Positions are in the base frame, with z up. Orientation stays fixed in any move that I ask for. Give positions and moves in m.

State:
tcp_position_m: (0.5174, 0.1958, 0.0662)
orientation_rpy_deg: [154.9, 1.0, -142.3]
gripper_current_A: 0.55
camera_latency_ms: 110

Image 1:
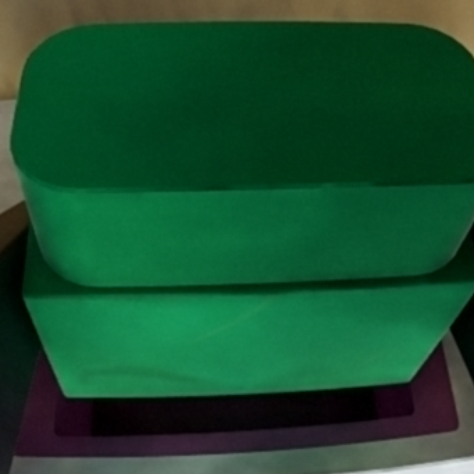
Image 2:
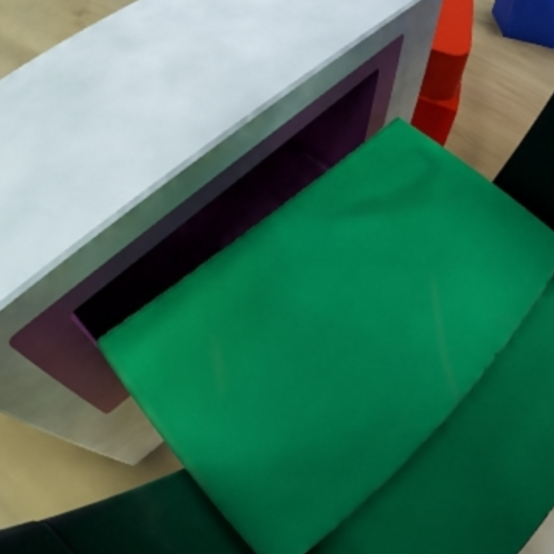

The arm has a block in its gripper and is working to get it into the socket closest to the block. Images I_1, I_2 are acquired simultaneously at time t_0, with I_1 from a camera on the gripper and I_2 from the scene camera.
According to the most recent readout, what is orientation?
[154.9, 1.0, -142.3]

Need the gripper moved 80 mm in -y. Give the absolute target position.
(0.5174, 0.1158, 0.0662)
